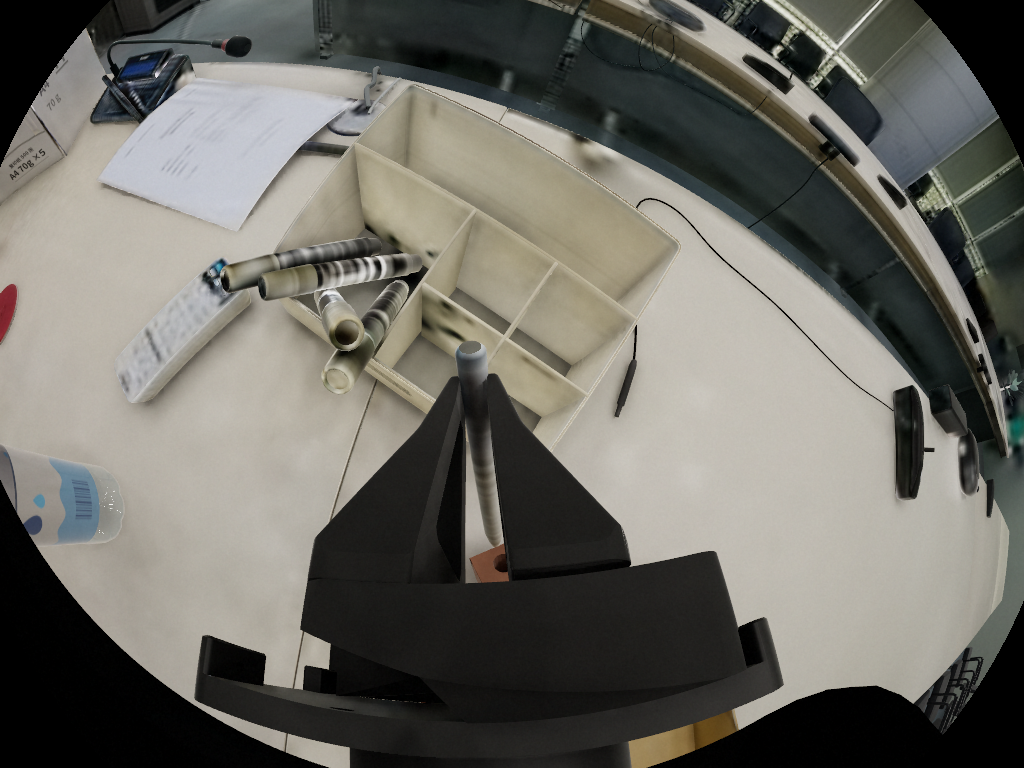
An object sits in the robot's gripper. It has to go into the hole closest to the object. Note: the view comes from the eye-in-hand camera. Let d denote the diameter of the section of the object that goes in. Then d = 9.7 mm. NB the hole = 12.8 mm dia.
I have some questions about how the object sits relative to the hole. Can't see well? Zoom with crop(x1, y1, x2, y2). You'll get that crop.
crop(460, 500, 560, 600)
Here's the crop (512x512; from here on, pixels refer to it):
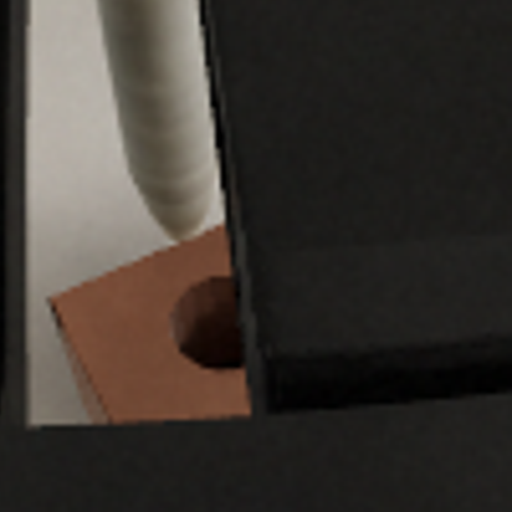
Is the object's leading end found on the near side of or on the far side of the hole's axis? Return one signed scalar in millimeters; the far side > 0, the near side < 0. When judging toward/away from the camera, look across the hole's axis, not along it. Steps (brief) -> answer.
Leading end at [181, 221], hole at [223, 322]
Gap along the axis ≈ 27.5 mm
Pushed straight in, it lands at [196, 313]
Its miss has a component of 13.3 px to the far side
Scale that way ≈ 7.36 px/mm
Offset = 13.3 / 7.36 = 1.8 mm
Answer: 1.8
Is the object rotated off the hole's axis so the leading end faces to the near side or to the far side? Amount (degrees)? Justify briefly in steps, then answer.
Leading end at [181, 221]
30 mm back along its center line: [163, 93]
If it were straight, that would be at [162, 94]
The difference has a component of 0.9 px to the far side
At about 8.79 px/mm, that's 0.9 / 8.79 = 0.1 mm
Its back end leans asin(0.1 / 30) = 0° that way
Answer: 0 degrees
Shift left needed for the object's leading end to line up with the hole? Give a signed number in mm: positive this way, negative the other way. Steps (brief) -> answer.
Leading end at [181, 221], hole at [223, 322]
Gap along the axis ≈ 27.5 mm
Pushed straight in, it lands at [196, 313]
Its miss has a component of 25.3 px left
Scale that way ≈ 8.22 px/mm
Offset = 25.3 / 8.22 = 3.1 mm
Answer: -3.1
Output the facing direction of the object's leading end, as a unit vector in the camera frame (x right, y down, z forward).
[0.02, 0.75, 0.66]
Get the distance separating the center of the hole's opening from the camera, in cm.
24.7 cm
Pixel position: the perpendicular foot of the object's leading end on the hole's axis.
[211, 232]
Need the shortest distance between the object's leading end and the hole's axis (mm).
3.6
